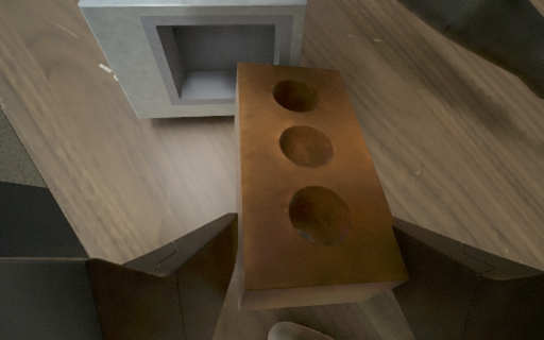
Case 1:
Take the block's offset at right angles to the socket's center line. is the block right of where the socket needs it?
yes

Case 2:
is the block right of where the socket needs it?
yes

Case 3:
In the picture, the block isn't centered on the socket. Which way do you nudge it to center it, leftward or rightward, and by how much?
Leftward, 28.2 mm

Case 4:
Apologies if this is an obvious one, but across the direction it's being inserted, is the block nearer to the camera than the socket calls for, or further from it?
further

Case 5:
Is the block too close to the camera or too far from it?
Too far

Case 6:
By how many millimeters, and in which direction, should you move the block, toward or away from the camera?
18.2 mm toward the camera

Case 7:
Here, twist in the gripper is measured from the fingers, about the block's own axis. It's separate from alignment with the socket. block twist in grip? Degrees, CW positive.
+11.3°

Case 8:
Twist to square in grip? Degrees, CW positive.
-11.3°

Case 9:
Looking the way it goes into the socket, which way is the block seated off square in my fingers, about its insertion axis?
Clockwise

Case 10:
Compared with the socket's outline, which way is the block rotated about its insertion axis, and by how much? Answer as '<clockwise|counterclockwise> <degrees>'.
clockwise 7.0
